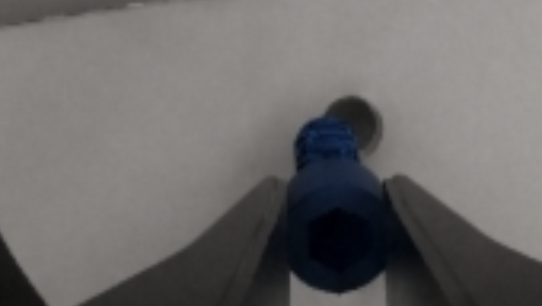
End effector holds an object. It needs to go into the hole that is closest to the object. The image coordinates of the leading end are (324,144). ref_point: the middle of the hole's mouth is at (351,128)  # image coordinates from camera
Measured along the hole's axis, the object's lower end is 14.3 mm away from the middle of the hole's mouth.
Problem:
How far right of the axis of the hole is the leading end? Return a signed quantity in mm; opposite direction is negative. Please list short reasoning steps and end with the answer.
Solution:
Leading end at (324,144), hole at (351,128)
Gap along the axis ≈ 14.3 mm
Pushed straight in, it lands at (322,139)
Its miss has a component of 29.1 px left
Scale that way ≈ 6.89 px/mm
Offset = 29.1 / 6.89 = 4.2 mm
So: -4.2

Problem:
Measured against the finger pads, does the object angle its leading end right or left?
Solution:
left

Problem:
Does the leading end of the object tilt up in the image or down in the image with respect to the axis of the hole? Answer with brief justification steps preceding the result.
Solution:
Leading end at (324,144)
20 mm back along its center line: (333,208)
If it were straight, that would be at (328,152)
The difference has a component of 55.9 px down in the image
At about 8.91 px/mm, that's 55.9 / 8.91 = 6.3 mm
Its tail end leans asin(6.3 / 20) = 18° that way, so its leading end points up in the image
So: up

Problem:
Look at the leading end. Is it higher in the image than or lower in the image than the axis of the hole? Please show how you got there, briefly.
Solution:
Leading end at (324,144), hole at (351,128)
Gap along the axis ≈ 14.3 mm
Pushed straight in, it lands at (322,139)
Its miss has a component of 10.8 px down in the image
Scale that way ≈ 7.05 px/mm
Offset = 10.8 / 7.05 = 1.5 mm
So: lower
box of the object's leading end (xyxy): [293, 114, 355, 173]
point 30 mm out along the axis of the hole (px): (363,137)
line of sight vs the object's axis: 21°
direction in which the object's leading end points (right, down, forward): [-0.05, -0.14, 0.99]
